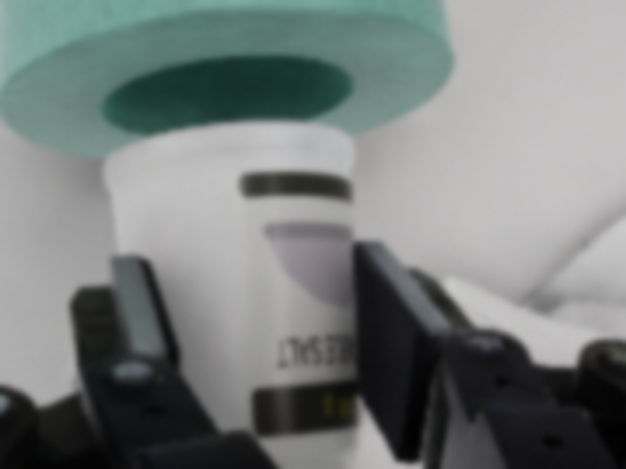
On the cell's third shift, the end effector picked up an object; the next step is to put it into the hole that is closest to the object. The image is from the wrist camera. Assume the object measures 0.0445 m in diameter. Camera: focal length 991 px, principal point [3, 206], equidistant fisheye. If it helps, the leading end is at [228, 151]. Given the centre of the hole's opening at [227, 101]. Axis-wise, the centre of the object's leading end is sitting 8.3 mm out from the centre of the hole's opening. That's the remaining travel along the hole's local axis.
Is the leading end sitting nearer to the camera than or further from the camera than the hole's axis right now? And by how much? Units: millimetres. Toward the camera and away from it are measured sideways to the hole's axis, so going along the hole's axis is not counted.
2 mm further
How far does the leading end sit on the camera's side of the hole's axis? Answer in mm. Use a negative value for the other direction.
-2
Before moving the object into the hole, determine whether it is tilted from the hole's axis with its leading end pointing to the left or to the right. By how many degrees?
0.9 deg right
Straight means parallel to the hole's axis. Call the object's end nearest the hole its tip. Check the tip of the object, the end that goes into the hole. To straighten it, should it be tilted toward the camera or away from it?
Away from it
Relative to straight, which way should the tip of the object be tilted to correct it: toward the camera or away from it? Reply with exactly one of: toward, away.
away
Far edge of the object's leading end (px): [231, 175]
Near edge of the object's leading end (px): [224, 120]
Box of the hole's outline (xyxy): [100, 55, 354, 138]
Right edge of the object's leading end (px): [352, 141]
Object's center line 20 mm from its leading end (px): [237, 265]
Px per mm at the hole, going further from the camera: 1.7
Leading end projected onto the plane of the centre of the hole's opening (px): [223, 106]
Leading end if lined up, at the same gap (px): [232, 147]
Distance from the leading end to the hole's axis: 3 mm
